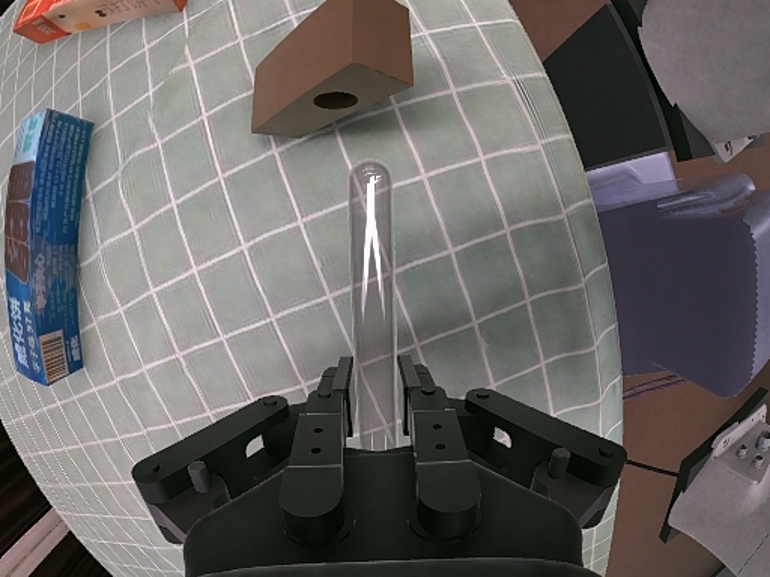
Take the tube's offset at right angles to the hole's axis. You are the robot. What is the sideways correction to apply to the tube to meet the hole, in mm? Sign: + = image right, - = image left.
-15 mm
